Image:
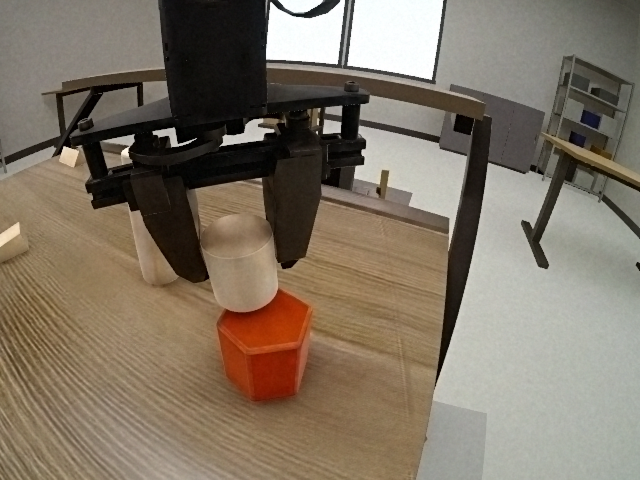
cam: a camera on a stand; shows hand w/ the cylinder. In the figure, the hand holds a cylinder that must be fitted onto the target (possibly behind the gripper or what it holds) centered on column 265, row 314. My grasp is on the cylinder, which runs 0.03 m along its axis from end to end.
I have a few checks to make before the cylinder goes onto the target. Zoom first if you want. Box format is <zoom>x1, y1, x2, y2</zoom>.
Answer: <zoom>130, 170, 350, 390</zoom>
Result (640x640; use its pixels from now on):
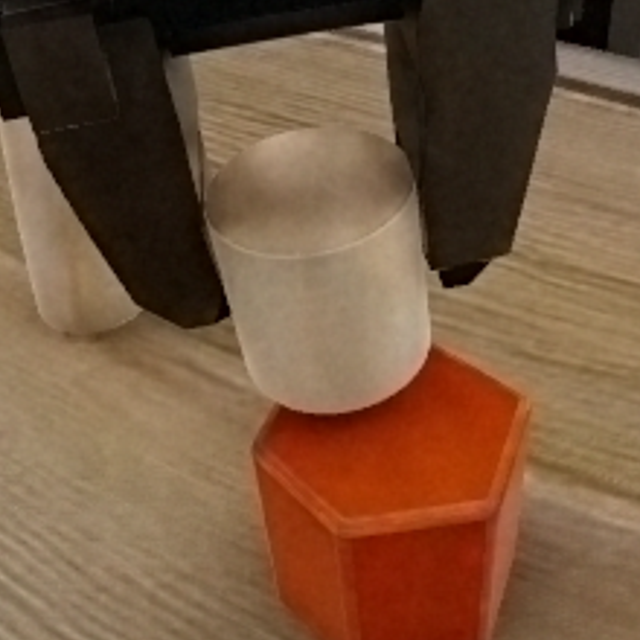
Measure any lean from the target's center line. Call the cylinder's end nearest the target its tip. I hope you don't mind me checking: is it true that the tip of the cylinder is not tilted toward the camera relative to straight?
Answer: Yes
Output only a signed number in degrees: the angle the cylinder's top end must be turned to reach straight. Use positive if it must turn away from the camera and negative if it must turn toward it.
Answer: 5
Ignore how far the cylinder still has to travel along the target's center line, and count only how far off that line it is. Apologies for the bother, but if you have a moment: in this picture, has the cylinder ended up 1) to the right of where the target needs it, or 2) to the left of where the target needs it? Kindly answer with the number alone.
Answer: 2
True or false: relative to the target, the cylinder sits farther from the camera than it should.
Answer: True
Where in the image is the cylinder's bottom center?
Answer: (337, 343)
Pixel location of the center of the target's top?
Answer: (395, 421)
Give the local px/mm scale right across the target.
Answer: 6.8
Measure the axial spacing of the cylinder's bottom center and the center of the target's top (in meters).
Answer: 0.0046
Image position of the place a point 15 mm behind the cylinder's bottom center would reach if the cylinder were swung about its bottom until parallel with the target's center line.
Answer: (333, 263)
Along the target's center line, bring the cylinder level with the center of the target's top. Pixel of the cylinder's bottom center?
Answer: (338, 365)
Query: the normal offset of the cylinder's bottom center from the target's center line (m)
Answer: 0.0151
